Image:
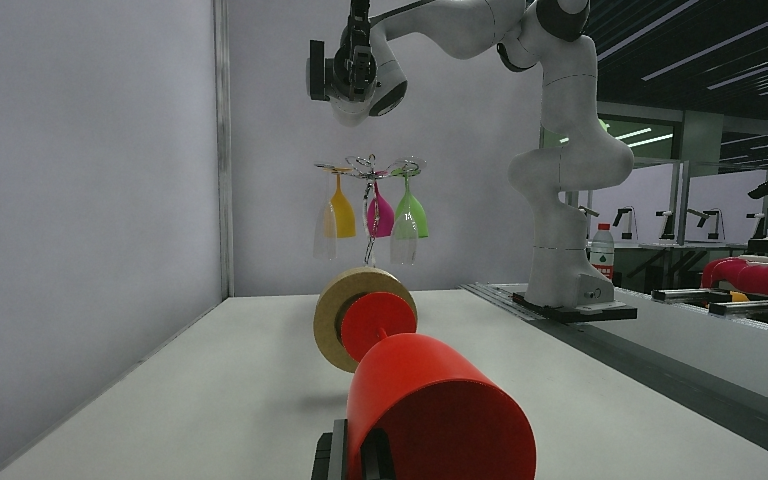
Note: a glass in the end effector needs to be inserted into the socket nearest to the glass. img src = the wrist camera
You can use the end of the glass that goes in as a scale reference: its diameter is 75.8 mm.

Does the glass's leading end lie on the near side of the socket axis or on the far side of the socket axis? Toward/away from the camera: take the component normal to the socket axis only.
Near side
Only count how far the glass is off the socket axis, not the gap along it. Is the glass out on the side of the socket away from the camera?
No
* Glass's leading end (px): [379, 329]
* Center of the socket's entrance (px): [367, 323]
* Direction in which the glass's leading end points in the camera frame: [-0.19, -0.05, 0.98]
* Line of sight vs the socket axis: 22°
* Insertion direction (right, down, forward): [-0.18, -0.07, 0.98]
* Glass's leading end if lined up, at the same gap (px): [373, 342]
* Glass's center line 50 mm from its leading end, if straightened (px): [389, 352]
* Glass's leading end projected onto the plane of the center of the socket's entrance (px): [372, 312]
